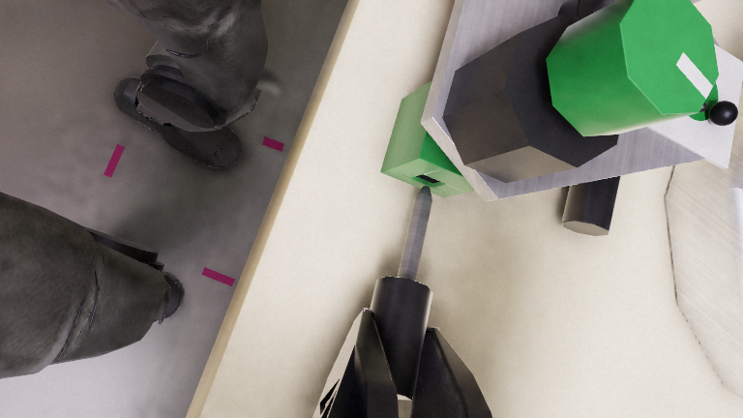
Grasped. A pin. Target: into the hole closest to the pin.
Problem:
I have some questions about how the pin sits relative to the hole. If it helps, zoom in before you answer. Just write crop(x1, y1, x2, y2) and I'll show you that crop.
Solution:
crop(340, 130, 500, 290)
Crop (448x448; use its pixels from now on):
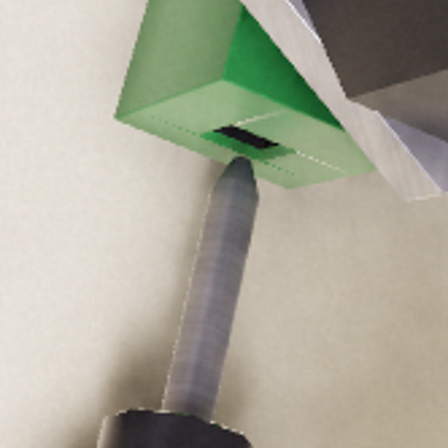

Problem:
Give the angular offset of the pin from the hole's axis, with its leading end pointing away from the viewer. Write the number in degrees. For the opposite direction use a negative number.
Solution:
10

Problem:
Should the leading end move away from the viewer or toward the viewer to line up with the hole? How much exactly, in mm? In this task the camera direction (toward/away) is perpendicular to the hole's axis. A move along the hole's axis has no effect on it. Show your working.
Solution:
Leading end at [242, 159], hole at [247, 140]
Gap along the axis ≈ 2.0 mm
Pushed straight in, it lands at [247, 140]
Its miss has a component of 0.1 px toward the viewer
Scale that way ≈ 2.8 px/mm
Offset = 0.1 / 2.8 = 0.0 mm
Answer: 0.0 mm

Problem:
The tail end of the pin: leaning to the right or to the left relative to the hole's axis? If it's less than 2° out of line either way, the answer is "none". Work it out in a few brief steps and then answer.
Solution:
Leading end at [242, 159]
20 mm back along its center line: [202, 343]
If it were straight, that would be at [188, 347]
The difference has a component of 12.4 px to the right
At about 10.33 px/mm, that's 12.4 / 10.33 = 1.2 mm
Its tail end leans asin(1.2 / 20) = 3° that way, so its leading end points to the left
Answer: right
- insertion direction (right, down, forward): [0.29, -0.93, 0.21]
